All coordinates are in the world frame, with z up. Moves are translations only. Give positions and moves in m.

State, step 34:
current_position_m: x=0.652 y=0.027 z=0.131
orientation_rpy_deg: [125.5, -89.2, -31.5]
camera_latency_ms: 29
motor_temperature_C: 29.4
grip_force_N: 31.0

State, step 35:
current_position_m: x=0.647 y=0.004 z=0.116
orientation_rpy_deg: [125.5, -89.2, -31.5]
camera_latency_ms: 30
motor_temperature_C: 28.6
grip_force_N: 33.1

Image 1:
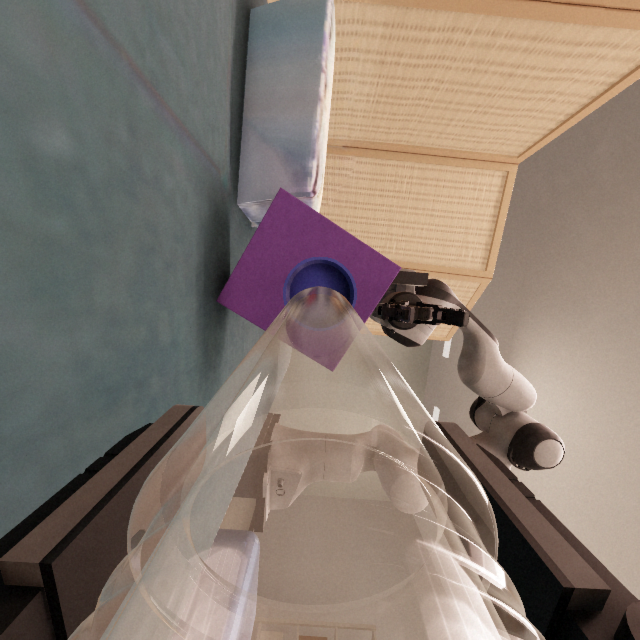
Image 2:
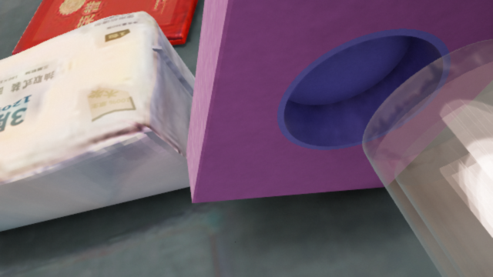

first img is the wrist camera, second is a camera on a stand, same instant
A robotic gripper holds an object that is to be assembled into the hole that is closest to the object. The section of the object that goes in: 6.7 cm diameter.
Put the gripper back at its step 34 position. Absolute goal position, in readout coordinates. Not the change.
x=0.652 y=0.027 z=0.131
